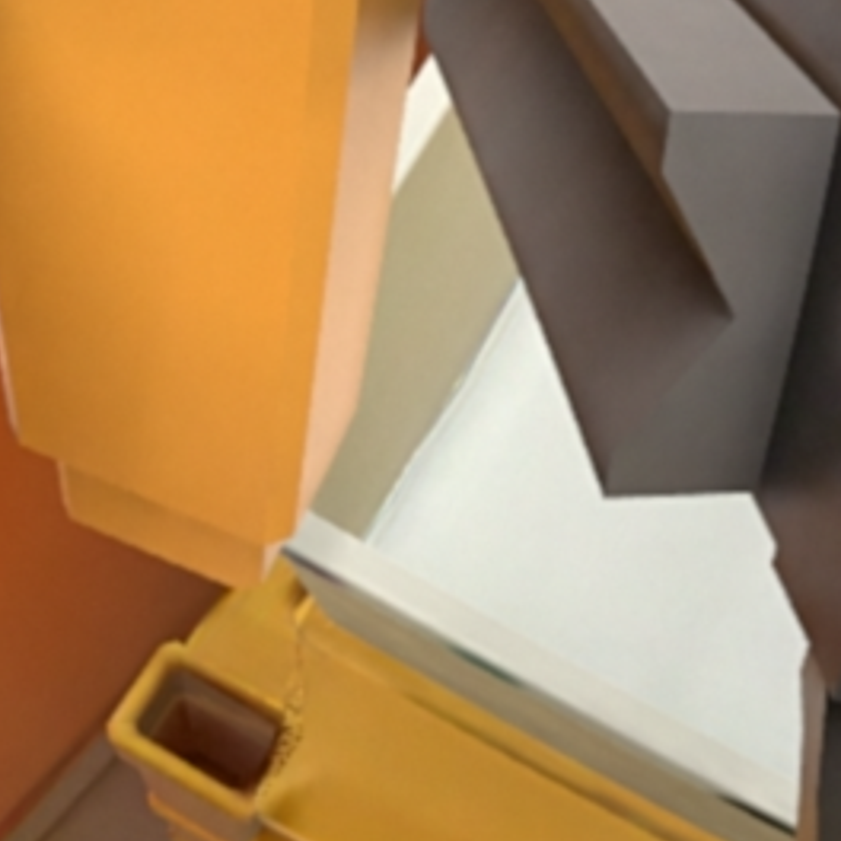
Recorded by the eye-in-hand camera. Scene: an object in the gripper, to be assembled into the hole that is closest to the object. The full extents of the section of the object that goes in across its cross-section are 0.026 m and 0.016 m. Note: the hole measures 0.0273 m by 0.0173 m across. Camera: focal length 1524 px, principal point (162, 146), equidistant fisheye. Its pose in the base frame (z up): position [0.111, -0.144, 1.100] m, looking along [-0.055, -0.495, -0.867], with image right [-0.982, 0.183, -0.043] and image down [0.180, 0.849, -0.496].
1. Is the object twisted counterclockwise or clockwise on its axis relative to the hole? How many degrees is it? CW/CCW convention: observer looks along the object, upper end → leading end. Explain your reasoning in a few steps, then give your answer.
Across its leading end, its midline runs from (88, 460) to (283, 541)
Matched to the hole, that would run from (95, 450) to (277, 552)
So it's rolled about 7° counterclockwise
Answer: counterclockwise, 7 degrees
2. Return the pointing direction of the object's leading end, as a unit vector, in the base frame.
[0.07, 0.20, -0.98]
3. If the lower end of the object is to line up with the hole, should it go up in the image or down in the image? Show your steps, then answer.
Leading end at (184, 501), hole at (205, 729)
Gap along the axis ≈ 149.0 mm
Pushed straight in, it lands at (204, 695)
Its miss has a component of 33.8 px up in the image
Scale that way ≈ 4.58 px/mm
Offset = 33.8 / 4.58 = 7.4 mm
Answer: down
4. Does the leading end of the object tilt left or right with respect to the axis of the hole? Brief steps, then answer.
Leading end at (184, 501)
50 mm back along its center line: (183, 244)
If it were straight, that would be at (167, 343)
The difference has a component of 16.2 px right
At about 10.91 px/mm, that's 16.2 / 10.91 = 1.5 mm
Its upper end leans asin(1.5 / 50) = 2° that way, so its leading end points left
Answer: left
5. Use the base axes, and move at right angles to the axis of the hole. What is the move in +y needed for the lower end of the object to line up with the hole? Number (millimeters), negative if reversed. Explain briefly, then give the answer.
Move right ≈ 0.2 mm, along [-0.98, 0.18, 0.00]
Move down in the image ≈ 7.4 mm, along [0.18, 0.98, 0.00]
y: 0.2 × 0.18 + 7.4 × 0.98 = 7.3 mm
Answer: 7.3
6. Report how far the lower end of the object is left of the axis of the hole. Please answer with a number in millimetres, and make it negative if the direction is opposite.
0.2
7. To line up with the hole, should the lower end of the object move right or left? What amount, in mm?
right, 0.2 mm
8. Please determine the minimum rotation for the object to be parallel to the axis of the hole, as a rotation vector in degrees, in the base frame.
[-12, 4, 0]
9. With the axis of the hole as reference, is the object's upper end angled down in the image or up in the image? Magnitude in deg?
up, 12 degrees
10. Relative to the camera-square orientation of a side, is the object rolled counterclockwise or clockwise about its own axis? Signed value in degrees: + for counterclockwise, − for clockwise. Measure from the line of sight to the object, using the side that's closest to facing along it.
-25
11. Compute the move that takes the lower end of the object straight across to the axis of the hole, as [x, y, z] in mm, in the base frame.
[1.2, 7.3, 0.0]
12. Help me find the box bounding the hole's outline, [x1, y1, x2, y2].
[129, 663, 282, 796]
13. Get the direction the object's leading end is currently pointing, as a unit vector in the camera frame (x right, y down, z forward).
[0.01, 0.67, 0.75]
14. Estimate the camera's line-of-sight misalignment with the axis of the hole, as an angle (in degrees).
8 degrees
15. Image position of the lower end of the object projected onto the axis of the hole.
(185, 560)
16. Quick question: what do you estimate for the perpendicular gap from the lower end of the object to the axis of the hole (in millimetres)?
7.4 mm
